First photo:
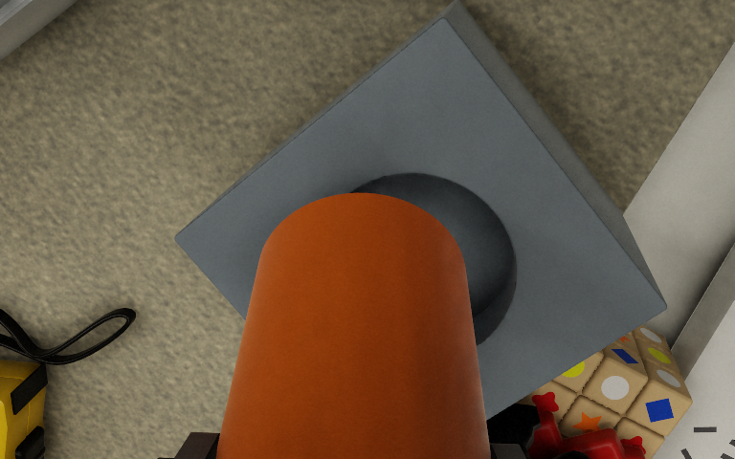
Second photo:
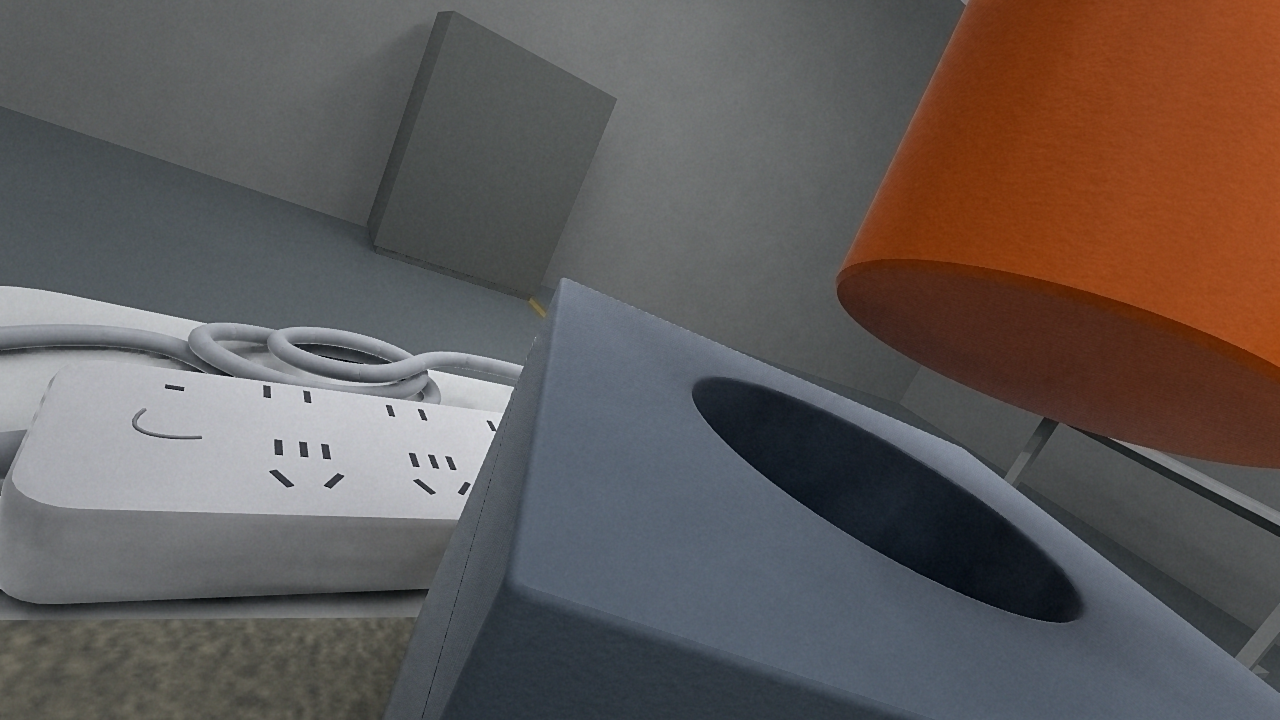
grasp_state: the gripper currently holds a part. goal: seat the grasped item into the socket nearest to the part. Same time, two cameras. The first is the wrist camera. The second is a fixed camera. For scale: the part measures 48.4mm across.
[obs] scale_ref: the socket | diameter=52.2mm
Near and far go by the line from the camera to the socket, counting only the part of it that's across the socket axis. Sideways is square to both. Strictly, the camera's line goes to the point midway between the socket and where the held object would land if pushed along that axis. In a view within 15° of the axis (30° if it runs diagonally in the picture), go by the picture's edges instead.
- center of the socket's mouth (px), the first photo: (413, 272)
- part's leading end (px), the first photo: (361, 280)
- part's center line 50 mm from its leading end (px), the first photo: (354, 444)
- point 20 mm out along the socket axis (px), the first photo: (405, 303)
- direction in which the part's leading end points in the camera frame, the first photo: [0.02, -0.55, 0.84]
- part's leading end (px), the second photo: (1041, 370)
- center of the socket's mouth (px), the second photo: (872, 474)
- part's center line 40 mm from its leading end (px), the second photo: (1189, 50)
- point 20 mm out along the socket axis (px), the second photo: (951, 340)
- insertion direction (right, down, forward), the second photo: [-0.41, 0.88, 0.24]
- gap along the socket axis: 21 mm
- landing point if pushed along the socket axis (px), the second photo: (940, 529)
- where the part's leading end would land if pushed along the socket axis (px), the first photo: (374, 249)

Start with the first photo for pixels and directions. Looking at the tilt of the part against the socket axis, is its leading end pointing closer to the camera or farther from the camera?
closer

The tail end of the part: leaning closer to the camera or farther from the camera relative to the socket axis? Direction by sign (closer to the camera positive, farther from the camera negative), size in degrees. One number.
-12.4

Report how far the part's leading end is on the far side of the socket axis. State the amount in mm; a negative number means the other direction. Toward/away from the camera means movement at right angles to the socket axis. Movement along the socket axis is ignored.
-3

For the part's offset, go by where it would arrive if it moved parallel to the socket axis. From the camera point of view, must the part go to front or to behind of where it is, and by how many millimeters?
To behind, 3 mm

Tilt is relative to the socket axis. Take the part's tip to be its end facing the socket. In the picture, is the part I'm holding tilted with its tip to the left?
Yes
